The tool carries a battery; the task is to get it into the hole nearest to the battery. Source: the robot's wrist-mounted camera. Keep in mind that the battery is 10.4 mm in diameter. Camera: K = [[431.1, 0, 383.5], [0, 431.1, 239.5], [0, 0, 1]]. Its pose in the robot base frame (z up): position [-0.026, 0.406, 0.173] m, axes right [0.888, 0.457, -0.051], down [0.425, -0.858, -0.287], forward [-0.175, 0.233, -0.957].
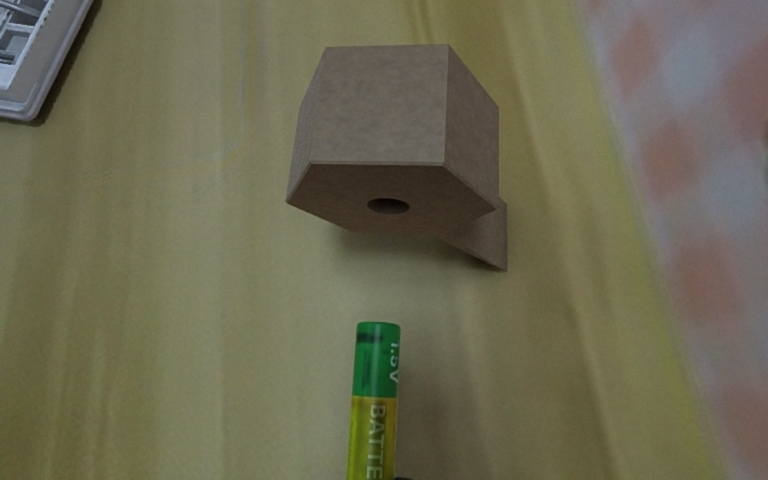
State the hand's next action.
Shift the battery 3 mm farther from the camera. Then push it straight in.
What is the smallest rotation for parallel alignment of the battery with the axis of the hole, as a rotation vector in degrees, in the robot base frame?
[1, 0, -1]
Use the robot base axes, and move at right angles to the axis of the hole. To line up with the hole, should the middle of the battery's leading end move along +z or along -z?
-z
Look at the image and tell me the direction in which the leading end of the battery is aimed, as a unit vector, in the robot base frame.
[-0.41, 0.91, -0.02]
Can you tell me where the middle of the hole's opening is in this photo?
[388, 206]
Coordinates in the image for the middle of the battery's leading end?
[378, 323]
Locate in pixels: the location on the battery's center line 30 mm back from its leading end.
[370, 465]
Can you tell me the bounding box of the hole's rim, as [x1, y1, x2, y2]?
[366, 198, 409, 214]
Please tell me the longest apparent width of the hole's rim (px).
44 px
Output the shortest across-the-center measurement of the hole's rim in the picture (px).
16 px
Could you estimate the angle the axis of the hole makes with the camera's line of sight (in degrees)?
69.1 deg
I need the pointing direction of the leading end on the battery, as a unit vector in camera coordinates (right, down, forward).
[0.05, -0.95, 0.30]
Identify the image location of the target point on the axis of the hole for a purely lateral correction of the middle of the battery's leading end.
[379, 324]
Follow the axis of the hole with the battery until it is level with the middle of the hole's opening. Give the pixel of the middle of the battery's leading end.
[388, 202]
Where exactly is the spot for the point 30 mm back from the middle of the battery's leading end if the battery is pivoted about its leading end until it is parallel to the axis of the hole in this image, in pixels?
[367, 464]
